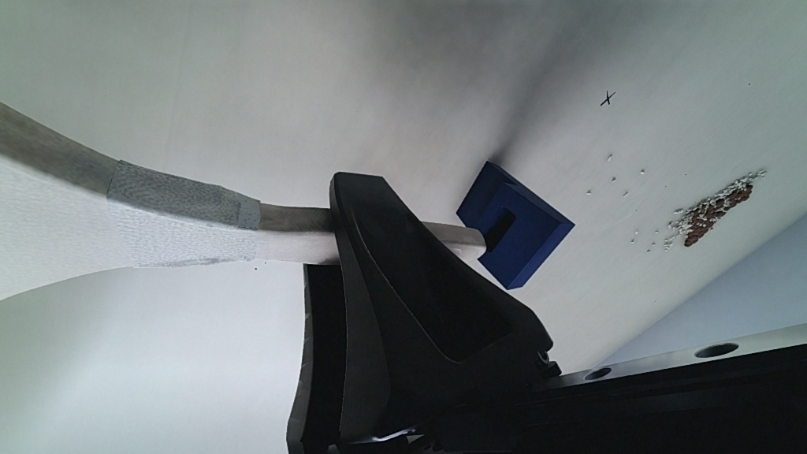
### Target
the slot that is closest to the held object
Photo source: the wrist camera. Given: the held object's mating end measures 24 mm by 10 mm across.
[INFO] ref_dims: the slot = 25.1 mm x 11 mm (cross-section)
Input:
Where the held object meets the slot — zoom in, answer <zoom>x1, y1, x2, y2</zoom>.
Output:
<zoom>420, 190, 560, 330</zoom>
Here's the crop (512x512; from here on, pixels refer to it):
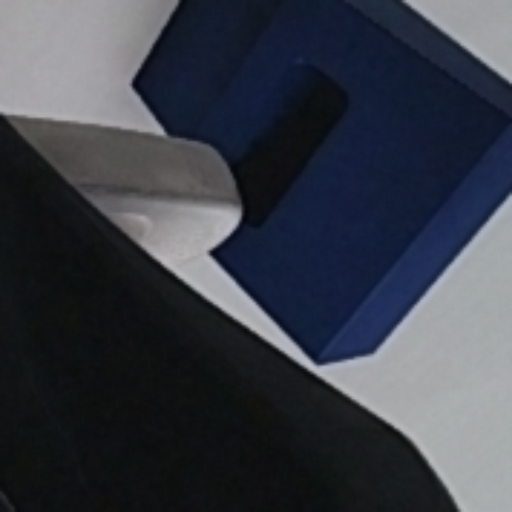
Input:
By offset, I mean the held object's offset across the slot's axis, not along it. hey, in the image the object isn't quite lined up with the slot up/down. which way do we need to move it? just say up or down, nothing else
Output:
up
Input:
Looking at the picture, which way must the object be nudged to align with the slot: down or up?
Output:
Up
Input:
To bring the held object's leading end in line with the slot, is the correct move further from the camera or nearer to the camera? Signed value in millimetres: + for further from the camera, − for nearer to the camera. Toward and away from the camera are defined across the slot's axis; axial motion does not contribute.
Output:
-3.7
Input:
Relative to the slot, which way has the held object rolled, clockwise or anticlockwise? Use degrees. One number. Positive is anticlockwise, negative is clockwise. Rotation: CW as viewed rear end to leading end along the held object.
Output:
-20
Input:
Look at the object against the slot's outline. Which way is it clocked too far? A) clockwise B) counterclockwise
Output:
A
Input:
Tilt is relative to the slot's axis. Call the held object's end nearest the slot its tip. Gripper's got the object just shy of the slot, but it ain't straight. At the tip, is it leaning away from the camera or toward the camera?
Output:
Toward
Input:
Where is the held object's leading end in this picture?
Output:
(202,220)
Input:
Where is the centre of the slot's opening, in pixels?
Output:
(276,145)
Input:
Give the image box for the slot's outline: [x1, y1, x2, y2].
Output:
[206, 52, 355, 235]
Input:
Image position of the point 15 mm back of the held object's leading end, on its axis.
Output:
(127,213)
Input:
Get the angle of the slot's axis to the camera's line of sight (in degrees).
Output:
32°
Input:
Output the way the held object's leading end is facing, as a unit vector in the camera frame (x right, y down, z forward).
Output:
[0.81, 0.11, 0.58]
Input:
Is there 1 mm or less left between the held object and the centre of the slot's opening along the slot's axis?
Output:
no
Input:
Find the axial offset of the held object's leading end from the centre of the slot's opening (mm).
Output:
12.7 mm
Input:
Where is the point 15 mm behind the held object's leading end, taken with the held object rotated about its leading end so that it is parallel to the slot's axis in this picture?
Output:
(132,222)
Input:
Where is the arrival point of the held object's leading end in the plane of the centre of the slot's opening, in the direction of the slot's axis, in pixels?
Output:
(254,218)
